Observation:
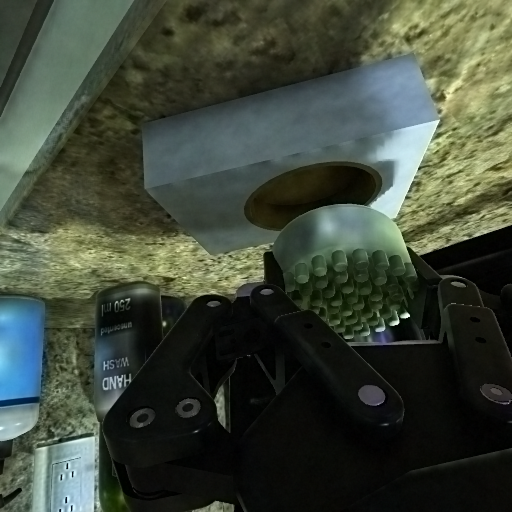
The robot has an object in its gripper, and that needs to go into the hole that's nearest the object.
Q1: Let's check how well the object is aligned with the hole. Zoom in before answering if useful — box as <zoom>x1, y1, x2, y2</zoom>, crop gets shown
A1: <zoom>190, 110, 430, 350</zoom>
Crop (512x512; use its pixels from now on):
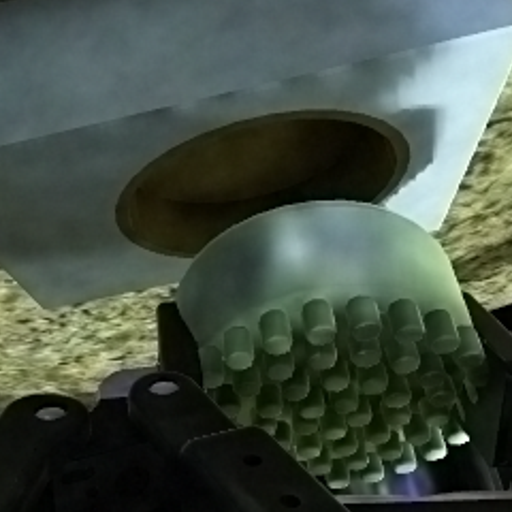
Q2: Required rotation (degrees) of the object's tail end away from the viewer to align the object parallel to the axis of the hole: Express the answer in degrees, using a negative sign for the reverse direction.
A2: 20
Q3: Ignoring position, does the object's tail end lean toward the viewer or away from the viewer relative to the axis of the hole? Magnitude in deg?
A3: 20° toward
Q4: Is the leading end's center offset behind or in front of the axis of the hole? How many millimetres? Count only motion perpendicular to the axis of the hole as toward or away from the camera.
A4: 5.8 mm behind
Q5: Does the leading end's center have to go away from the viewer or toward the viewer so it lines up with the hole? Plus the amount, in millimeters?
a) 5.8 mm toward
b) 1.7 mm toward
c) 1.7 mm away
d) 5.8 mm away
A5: a
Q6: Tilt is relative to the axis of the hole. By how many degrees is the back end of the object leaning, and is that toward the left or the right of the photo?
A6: 2°, toward the left.
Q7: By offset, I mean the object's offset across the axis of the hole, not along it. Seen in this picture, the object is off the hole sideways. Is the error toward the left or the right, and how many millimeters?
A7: Toward the right, 5.4 mm
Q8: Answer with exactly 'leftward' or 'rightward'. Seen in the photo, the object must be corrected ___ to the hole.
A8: leftward
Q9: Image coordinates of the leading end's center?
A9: [305, 290]
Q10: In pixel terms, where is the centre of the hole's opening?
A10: [260, 197]
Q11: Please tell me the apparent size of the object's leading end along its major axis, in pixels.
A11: 264
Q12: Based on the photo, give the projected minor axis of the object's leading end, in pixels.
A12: 163
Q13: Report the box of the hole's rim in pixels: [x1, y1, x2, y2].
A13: [127, 118, 397, 254]
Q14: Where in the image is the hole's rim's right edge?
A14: [397, 162]
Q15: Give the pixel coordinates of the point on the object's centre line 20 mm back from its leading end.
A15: [320, 362]
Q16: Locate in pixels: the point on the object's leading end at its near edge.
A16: [289, 199]
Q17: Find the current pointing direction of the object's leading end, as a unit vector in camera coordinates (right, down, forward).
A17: [-0.01, -0.78, 0.63]
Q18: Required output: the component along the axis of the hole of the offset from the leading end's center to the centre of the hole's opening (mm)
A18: 22.8
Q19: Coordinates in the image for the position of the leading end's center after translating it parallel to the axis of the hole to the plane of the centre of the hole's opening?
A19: [285, 201]
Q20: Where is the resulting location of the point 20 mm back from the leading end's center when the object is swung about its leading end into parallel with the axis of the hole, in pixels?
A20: [325, 374]
